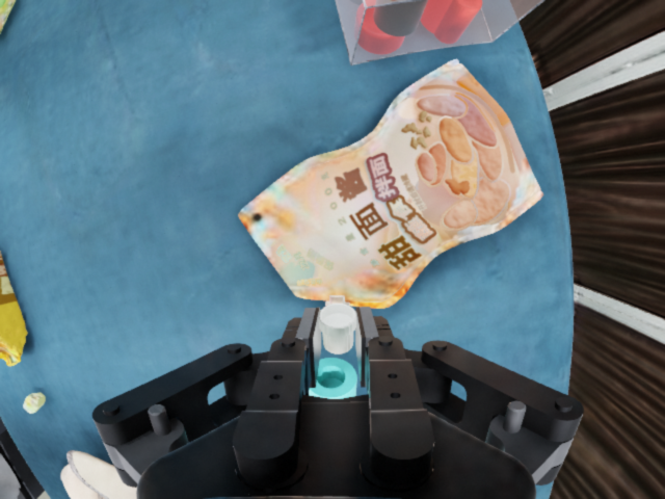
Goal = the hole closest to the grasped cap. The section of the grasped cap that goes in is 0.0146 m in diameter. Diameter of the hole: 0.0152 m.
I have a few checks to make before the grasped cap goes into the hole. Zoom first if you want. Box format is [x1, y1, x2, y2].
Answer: [280, 300, 400, 420]
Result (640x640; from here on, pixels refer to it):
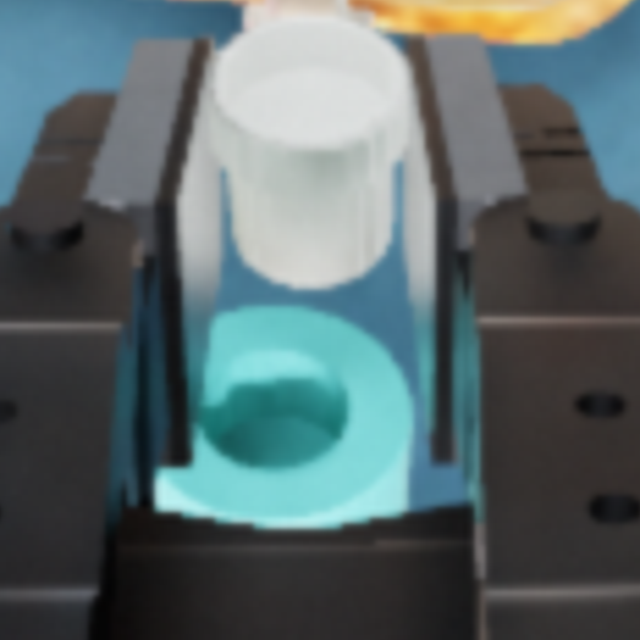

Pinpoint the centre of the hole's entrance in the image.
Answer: [273, 408]

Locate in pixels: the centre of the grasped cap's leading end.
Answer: [312, 231]

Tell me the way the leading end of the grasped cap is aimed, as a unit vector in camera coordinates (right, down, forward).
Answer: [0.03, 0.86, 0.52]

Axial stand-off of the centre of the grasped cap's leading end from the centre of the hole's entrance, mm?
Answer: 23.4 mm

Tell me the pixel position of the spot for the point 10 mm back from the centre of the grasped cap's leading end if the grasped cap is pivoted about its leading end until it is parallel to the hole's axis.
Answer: [312, 154]

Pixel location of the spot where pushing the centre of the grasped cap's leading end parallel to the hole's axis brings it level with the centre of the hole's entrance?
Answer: [313, 386]

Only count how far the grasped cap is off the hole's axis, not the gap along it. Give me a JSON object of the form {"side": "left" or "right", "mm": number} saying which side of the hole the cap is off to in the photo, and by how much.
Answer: {"side": "right", "mm": 4.0}

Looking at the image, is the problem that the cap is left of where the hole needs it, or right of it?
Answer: It's right of it.

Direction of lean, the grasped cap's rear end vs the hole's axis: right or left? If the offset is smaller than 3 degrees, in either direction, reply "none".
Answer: none

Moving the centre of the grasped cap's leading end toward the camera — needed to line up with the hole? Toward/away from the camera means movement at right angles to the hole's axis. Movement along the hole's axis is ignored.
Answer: Yes

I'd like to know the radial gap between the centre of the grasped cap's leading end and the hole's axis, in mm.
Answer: 4.9
